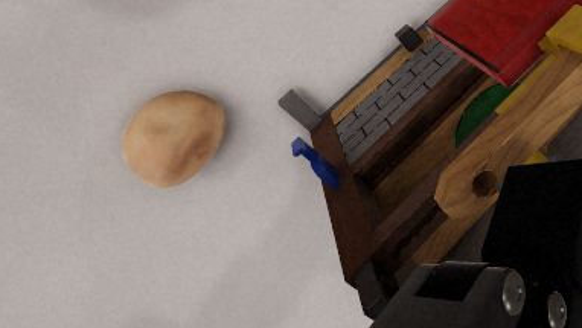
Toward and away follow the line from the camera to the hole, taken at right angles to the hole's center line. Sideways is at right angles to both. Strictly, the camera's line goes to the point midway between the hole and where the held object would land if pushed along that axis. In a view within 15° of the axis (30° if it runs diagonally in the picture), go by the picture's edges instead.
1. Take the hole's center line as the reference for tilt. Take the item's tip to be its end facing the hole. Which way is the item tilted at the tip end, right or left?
Left

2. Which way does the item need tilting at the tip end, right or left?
Right

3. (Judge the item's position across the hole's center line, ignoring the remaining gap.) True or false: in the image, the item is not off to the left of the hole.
True

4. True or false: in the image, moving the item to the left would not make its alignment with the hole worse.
True

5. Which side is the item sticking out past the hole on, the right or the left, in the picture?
right
